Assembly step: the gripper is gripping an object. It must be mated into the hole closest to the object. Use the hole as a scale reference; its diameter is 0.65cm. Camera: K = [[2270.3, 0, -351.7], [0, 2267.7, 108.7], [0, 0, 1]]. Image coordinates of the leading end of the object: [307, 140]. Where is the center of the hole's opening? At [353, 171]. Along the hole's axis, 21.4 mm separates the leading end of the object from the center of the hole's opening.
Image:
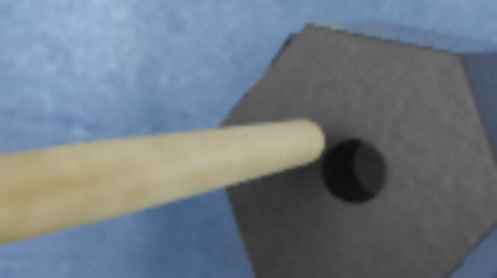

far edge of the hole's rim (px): [322, 177]
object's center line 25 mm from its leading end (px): [216, 158]
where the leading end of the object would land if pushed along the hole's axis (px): [379, 129]
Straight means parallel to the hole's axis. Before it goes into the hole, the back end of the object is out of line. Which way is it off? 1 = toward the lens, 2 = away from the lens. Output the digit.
1
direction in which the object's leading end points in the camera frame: [0.54, -0.05, 0.84]
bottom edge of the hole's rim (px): [360, 203]
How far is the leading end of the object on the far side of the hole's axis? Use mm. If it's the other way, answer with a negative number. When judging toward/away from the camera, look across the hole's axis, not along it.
-3
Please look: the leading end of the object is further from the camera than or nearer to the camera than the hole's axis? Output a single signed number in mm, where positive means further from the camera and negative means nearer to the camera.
-3
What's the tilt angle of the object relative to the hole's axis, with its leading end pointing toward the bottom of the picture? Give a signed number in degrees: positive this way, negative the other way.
-0.5
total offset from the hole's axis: 5 mm
